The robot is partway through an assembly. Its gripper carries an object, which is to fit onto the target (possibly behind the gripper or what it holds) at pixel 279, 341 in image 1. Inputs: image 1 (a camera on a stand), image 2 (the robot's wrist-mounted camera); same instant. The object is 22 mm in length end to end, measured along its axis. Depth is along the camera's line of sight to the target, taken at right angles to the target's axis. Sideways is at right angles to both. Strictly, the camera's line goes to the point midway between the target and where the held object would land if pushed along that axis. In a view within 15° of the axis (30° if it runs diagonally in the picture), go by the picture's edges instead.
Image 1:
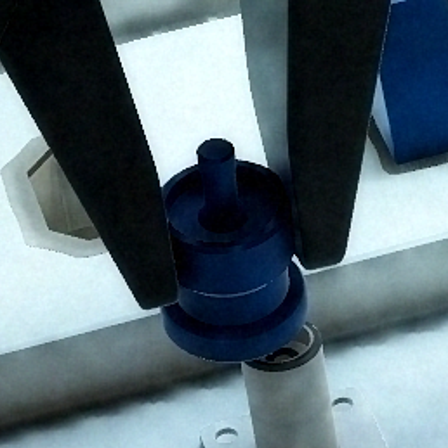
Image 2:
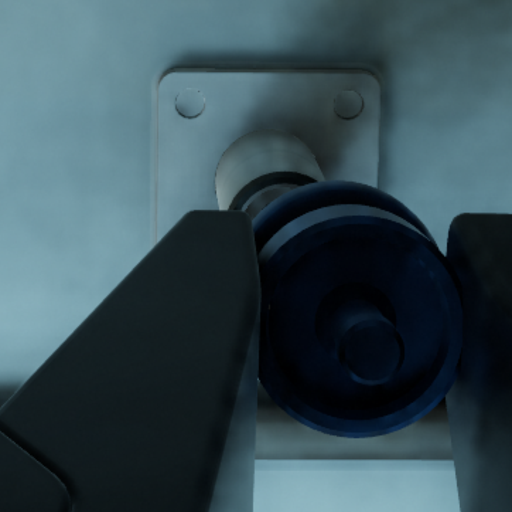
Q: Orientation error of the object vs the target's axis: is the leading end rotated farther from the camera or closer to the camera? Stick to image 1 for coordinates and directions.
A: farther

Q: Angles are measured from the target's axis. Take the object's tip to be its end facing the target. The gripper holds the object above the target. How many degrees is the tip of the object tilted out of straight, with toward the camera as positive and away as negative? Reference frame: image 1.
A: -7°

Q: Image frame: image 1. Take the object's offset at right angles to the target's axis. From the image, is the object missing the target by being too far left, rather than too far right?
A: Yes

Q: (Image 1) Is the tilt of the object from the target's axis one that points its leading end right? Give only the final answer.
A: no

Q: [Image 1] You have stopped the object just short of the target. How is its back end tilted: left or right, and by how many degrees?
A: Right, 2°

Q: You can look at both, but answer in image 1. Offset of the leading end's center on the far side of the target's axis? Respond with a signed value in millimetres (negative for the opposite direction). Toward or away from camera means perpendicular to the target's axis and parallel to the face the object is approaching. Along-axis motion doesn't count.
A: +2.7

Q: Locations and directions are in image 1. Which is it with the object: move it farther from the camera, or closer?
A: Move it closer to the camera, 2.7 mm.
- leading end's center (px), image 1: [235, 313]
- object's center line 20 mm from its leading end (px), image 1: [217, 166]
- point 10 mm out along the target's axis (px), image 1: [265, 262]
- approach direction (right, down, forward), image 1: [0.09, 0.74, 0.67]
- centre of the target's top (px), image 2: [284, 231]
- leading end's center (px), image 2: [334, 285]
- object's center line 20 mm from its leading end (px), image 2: [367, 344]
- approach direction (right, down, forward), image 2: [-0.03, -0.18, 0.98]
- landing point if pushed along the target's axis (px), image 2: [331, 276]
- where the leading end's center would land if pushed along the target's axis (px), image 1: [238, 331]
